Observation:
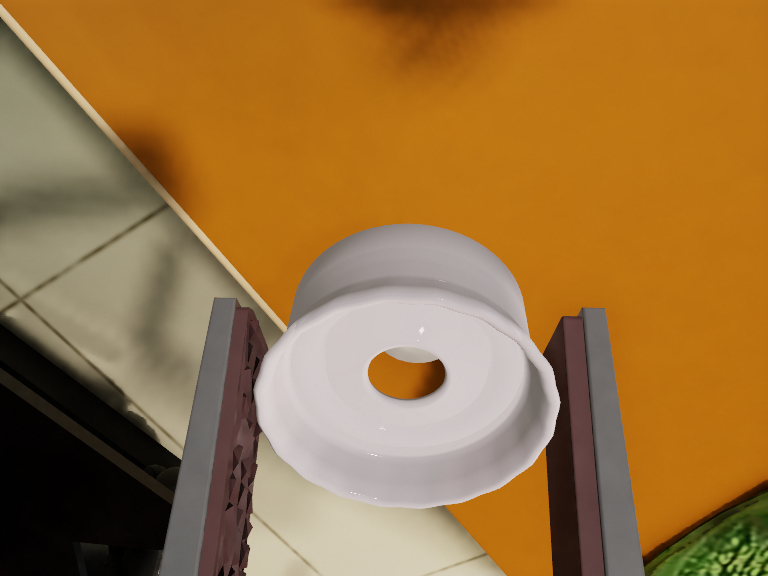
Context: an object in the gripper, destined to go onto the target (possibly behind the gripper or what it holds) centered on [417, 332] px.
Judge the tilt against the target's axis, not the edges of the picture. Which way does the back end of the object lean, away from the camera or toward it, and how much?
Away from the camera, 3 degrees.
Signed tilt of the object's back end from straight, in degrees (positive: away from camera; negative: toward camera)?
+3°
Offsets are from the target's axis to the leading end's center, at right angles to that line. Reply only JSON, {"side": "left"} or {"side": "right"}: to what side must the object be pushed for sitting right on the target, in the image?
{"side": "right"}
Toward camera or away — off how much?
3.4 mm toward the camera.
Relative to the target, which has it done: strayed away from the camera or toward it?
toward
